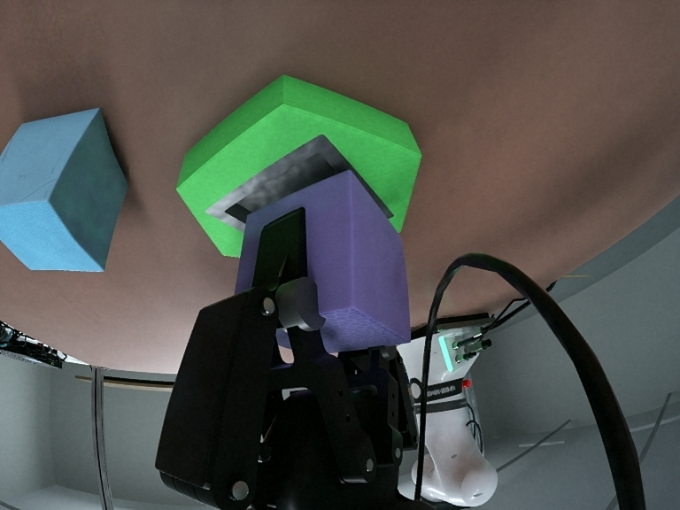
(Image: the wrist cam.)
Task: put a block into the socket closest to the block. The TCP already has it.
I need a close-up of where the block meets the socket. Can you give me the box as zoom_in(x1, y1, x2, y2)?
zoom_in(130, 20, 460, 350)
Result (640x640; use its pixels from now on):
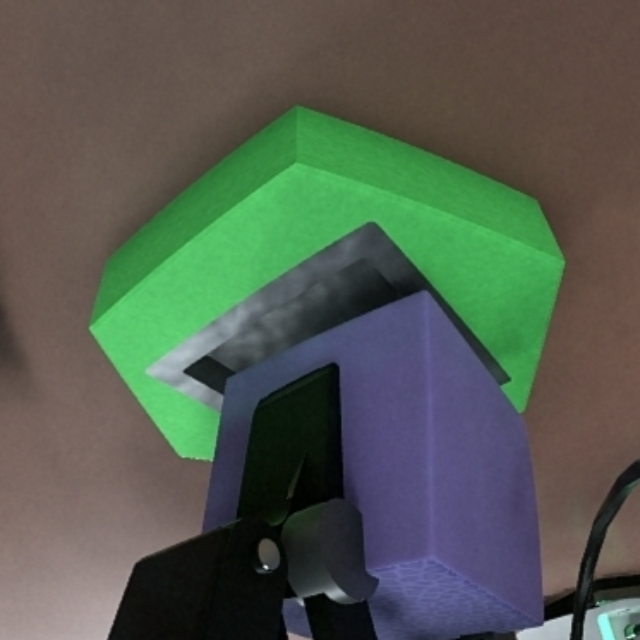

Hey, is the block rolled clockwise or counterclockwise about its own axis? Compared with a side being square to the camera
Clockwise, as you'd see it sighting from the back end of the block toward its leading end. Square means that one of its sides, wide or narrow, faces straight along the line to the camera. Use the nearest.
Counterclockwise

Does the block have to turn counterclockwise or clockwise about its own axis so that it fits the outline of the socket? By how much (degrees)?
0.9 deg counterclockwise

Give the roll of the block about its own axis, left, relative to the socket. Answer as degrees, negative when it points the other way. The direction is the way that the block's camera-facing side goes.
-0.9

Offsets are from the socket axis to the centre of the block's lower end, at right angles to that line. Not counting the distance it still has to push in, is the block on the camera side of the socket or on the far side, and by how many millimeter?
On the camera side, 3.7 mm.

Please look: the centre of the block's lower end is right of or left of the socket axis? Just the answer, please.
Right

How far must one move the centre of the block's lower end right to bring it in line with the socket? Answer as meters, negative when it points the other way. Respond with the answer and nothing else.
-0.0120

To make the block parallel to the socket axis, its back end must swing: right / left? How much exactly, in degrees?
7.8 deg right

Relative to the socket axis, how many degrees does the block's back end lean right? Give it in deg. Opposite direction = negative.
-7.8

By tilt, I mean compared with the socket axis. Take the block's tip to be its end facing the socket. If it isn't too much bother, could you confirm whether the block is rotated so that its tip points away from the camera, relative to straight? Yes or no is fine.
Yes

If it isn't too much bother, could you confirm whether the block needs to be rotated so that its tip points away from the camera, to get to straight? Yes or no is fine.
No
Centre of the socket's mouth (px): [337, 373]
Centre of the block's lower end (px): [382, 399]
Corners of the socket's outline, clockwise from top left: [180, 371], [364, 256], [481, 378], [320, 450]
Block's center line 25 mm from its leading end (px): [380, 481]
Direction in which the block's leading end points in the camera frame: [0.00, -0.87, 0.50]
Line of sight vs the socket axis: 53.4 deg
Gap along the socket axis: 0.0133 m
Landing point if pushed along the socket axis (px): [377, 360]
